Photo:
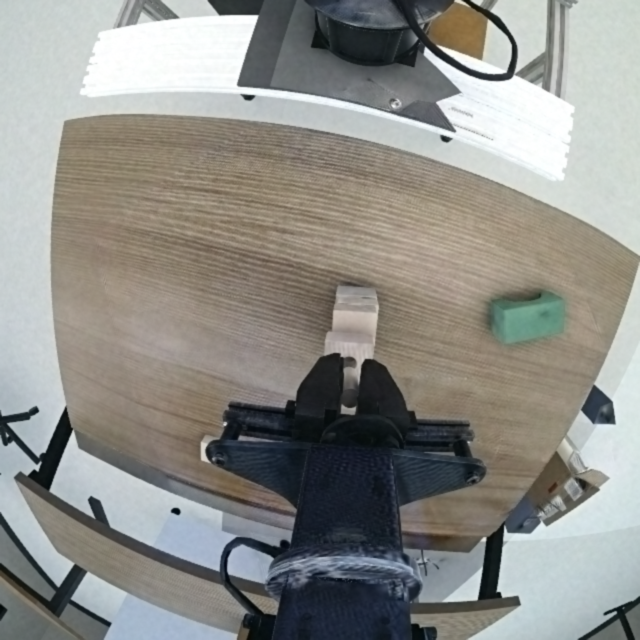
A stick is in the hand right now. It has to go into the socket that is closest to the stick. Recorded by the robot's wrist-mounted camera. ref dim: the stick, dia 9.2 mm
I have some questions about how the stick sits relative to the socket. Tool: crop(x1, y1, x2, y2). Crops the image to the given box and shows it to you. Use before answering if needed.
crop(310, 330, 410, 430)
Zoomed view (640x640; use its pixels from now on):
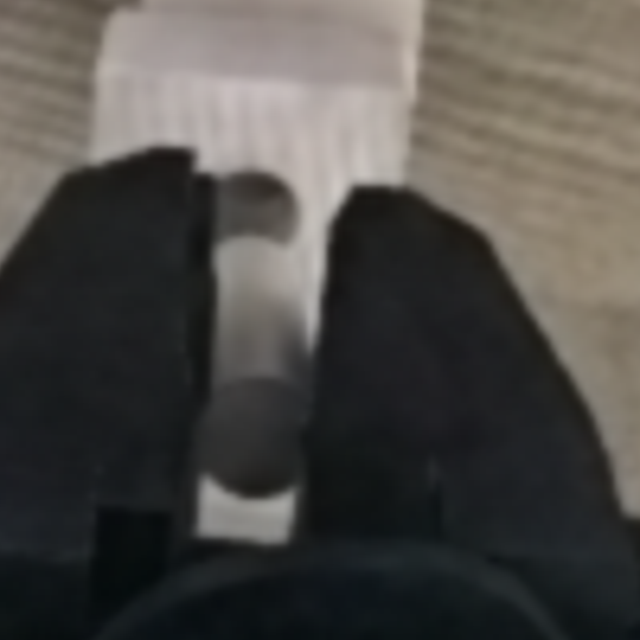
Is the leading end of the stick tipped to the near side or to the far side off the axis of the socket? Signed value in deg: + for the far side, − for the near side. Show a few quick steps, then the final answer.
If it were straight, the stick would be seen about 28° from end-on
It's seen about 13° from end-on
Its rear end leans 28 - 13 = 15° to the near side, so its leading end points to the far side
So: 15
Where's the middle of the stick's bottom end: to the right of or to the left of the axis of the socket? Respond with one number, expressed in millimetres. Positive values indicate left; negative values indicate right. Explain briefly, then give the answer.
Leading end at [249, 283], socket at [249, 217]
Gap along the axis ≈ 13.1 mm
Pushed straight in, it lands at [251, 219]
Its miss has a component of 2.4 px right
Scale that way ≈ 10.28 px/mm
Offset = 2.4 / 10.28 = 0.2 mm
So: -0.2
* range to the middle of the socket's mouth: 20.6 cm
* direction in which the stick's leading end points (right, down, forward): [0.07, -0.07, 1.00]
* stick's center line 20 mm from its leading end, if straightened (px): [244, 396]
